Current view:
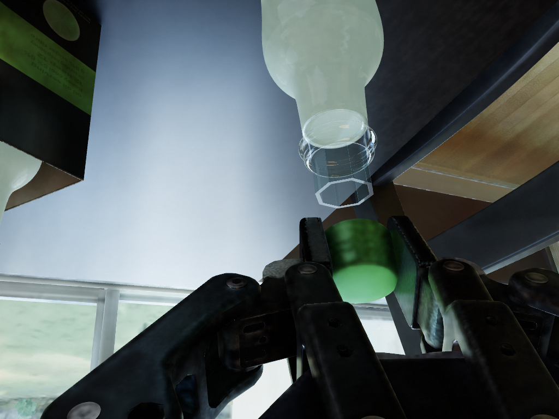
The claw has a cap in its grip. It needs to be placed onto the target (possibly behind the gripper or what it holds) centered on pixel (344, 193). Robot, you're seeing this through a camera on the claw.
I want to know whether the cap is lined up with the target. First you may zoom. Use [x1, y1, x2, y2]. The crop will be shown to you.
[250, 150, 420, 320]
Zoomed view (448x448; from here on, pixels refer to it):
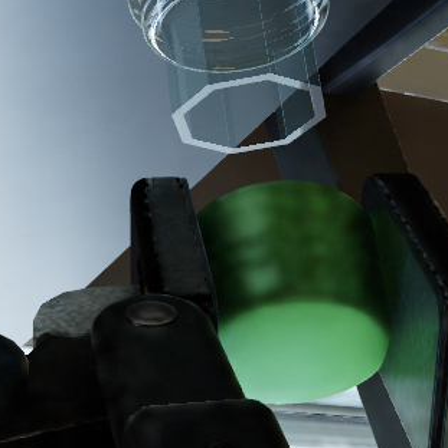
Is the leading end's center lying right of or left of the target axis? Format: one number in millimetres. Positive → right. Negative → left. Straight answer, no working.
0.9
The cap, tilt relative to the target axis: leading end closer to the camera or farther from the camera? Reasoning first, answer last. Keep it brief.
If it were straight, the cap would be seen about 66° from end-on
It's seen about 52° from end-on
Its tail end leans 66 - 52 = 14° closer to the camera, so its leading end points farther from the camera
Final answer: Farther
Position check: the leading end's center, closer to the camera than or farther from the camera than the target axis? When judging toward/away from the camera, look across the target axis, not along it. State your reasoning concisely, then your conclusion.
Leading end at [275, 240], target at [250, 115]
Gap along the axis ≈ 13.6 mm
Pushed straight on, it lands at [261, 149]
Its miss has a component of 35.3 px farther from the camera
Scale that way ≈ 3.6 px/mm
Offset = 35.3 / 3.6 = 9.8 mm
Final answer: Farther
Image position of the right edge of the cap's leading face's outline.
[374, 227]
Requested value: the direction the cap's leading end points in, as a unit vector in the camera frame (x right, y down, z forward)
[-0.02, -0.74, 0.67]
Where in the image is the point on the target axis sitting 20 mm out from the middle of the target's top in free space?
[271, 256]
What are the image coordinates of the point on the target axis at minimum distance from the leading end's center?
[264, 210]
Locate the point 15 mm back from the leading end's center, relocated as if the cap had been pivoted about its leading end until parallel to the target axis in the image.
[292, 349]
